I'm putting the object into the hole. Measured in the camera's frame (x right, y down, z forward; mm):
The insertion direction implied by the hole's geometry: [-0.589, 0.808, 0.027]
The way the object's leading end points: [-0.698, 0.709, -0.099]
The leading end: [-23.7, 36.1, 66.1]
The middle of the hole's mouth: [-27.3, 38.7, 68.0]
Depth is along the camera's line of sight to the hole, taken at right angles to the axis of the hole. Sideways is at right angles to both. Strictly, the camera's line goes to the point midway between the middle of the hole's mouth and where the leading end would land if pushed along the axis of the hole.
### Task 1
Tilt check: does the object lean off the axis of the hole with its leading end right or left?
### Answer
left

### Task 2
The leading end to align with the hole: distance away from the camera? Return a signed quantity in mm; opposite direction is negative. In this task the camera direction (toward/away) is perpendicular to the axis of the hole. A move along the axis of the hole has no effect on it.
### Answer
2

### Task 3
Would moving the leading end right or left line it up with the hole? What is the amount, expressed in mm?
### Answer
left, 1 mm

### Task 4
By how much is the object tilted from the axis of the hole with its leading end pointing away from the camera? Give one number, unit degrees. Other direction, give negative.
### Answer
-7
